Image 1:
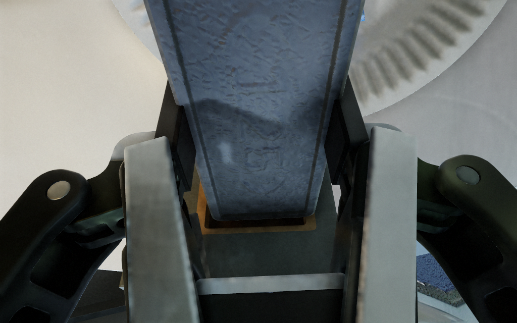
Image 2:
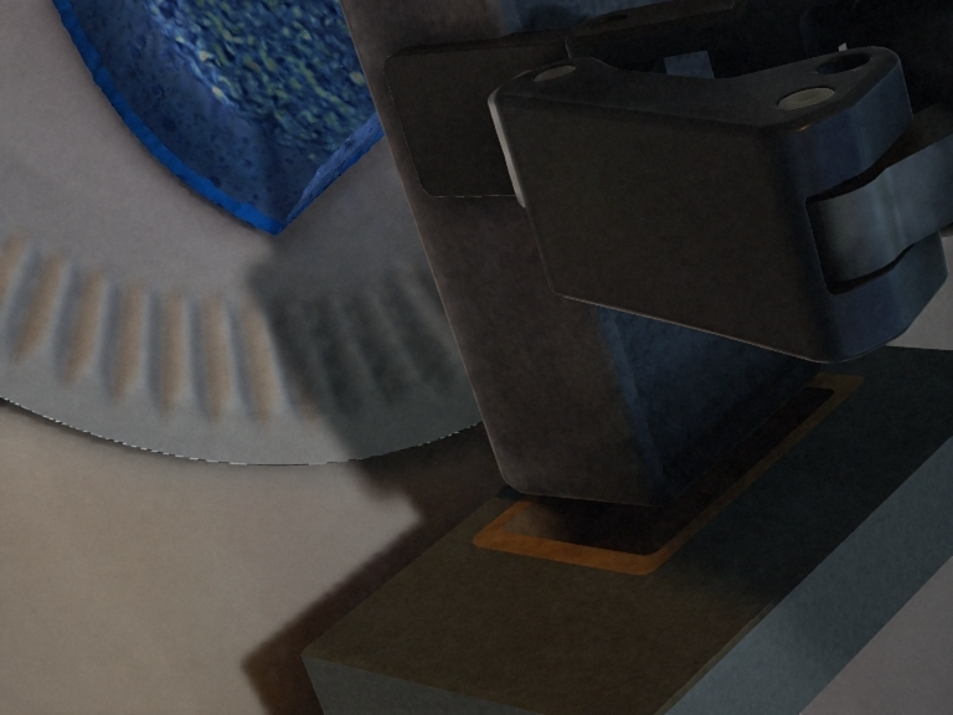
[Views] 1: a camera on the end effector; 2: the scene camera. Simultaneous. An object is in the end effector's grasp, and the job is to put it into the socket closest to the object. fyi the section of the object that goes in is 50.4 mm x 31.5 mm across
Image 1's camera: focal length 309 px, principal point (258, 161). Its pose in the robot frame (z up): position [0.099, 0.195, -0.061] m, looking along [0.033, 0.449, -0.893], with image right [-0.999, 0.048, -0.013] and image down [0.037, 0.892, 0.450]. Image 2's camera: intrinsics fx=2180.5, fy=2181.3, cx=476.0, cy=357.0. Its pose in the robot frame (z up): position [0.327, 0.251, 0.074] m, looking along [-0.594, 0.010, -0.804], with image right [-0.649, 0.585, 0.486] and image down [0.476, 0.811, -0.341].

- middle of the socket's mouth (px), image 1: (254, 198)
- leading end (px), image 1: (262, 193)
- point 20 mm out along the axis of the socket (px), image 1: (252, 177)
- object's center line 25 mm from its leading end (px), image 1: (261, 165)
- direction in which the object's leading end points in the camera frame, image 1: [0.03, 0.61, 0.79]
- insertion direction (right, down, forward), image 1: [0.05, 0.59, 0.81]
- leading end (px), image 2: (673, 434)
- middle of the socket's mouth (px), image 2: (670, 459)
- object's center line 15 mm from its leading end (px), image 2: (647, 352)
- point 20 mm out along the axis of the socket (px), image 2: (636, 349)
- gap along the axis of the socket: 2 mm
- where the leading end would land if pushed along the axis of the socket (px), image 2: (676, 446)
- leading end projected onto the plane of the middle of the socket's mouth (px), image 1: (262, 195)
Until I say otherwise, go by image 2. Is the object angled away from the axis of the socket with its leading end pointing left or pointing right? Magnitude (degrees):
right, 0.1 degrees
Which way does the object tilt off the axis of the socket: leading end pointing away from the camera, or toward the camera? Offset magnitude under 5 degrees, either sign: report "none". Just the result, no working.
none
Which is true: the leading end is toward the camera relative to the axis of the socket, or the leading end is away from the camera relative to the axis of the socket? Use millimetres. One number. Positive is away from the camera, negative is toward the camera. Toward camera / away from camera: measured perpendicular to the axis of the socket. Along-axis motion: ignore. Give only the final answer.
4
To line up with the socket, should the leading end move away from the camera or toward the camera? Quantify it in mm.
toward, 4 mm
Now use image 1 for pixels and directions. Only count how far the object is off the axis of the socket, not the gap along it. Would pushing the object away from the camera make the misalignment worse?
Yes
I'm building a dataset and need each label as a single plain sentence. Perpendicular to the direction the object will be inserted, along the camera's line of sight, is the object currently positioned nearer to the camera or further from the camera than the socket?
It is positioned further from the camera.
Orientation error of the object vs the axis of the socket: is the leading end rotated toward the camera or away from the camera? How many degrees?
toward, 1.2 degrees
